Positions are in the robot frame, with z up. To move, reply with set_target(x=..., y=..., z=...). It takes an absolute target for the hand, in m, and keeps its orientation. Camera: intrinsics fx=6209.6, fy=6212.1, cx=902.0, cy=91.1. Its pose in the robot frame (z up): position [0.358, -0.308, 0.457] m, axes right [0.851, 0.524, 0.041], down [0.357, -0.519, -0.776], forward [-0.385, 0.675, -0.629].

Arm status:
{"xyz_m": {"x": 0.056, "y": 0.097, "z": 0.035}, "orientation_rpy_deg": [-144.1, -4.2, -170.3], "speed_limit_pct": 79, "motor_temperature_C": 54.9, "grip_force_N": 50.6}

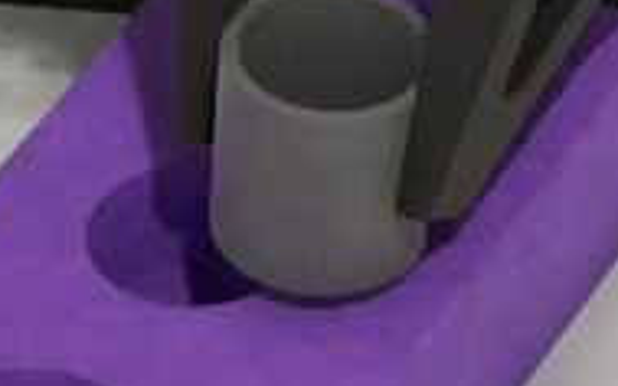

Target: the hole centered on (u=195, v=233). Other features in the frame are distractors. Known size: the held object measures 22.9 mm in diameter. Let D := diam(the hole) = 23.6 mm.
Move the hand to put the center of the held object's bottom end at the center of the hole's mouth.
set_target(x=0.044, y=0.091, z=0.032)
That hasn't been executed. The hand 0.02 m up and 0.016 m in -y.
set_target(x=0.056, y=0.081, z=0.055)
